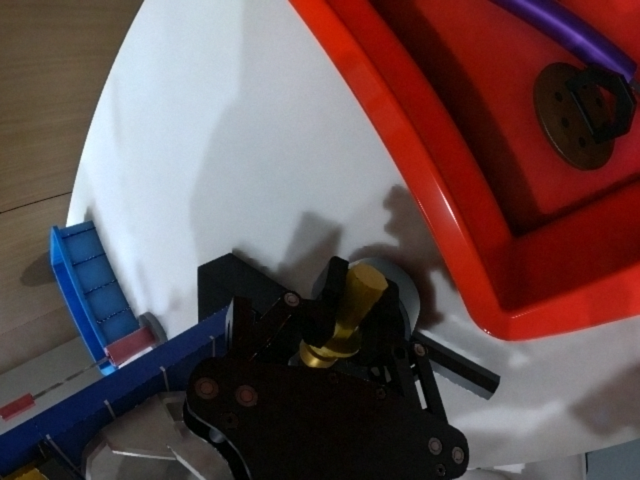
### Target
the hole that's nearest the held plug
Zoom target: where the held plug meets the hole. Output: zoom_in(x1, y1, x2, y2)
zoom_in(220, 250, 400, 430)
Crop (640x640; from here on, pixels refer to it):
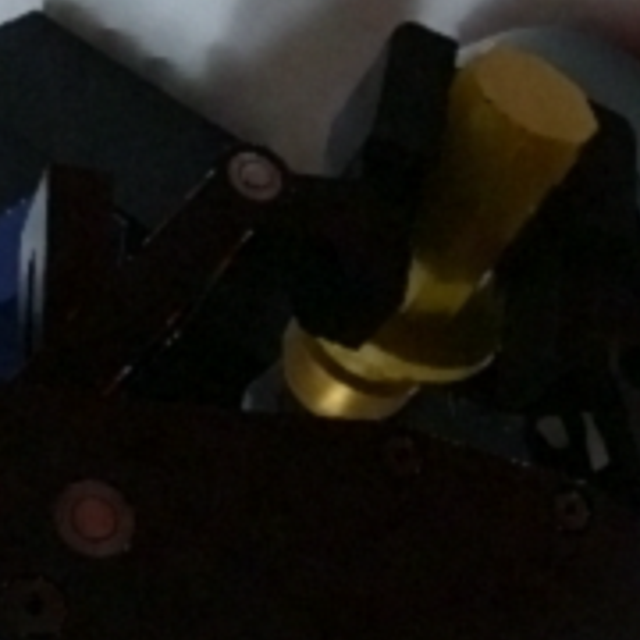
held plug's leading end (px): [335, 379]
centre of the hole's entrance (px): [357, 420]
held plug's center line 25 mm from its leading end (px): [421, 258]
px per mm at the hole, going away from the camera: 5.5
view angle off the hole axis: 41°
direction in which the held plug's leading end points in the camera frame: [-0.42, 0.78, 0.46]
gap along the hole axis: 7.7 mm
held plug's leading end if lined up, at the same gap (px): [369, 385]
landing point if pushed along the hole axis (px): [324, 415]
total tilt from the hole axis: 13°
